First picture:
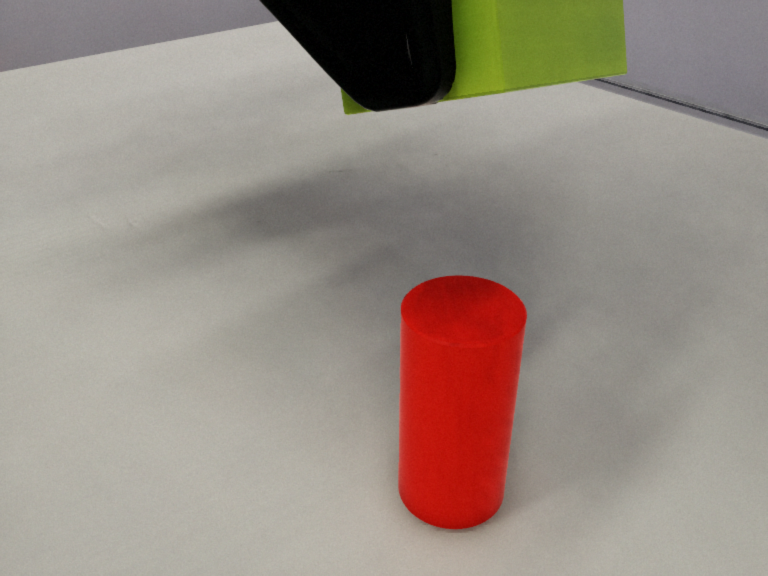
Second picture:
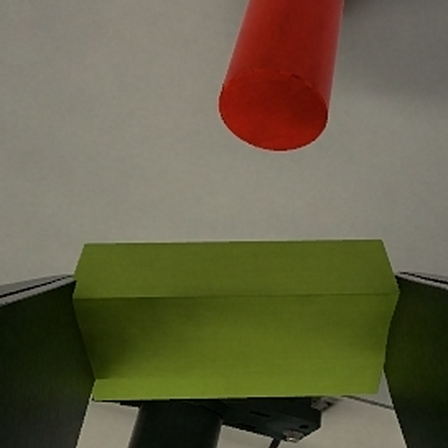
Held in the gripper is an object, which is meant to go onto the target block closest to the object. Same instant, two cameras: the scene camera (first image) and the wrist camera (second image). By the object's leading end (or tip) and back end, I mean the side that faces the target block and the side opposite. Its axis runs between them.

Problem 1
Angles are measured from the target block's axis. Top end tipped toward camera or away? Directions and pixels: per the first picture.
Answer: away
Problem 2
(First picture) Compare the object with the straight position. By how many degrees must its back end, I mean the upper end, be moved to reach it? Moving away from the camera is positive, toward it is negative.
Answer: -18°
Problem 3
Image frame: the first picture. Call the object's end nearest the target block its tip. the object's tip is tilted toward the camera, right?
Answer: yes
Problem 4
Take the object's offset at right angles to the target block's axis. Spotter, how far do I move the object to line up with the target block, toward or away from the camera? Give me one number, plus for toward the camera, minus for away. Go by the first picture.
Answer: -1.6 mm
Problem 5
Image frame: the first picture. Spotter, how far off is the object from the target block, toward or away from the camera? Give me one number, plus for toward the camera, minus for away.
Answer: +1.6 mm
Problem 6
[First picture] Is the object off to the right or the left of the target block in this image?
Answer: The right
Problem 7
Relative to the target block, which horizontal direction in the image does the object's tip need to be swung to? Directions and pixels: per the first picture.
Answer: Left
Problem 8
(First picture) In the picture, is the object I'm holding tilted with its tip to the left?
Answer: No
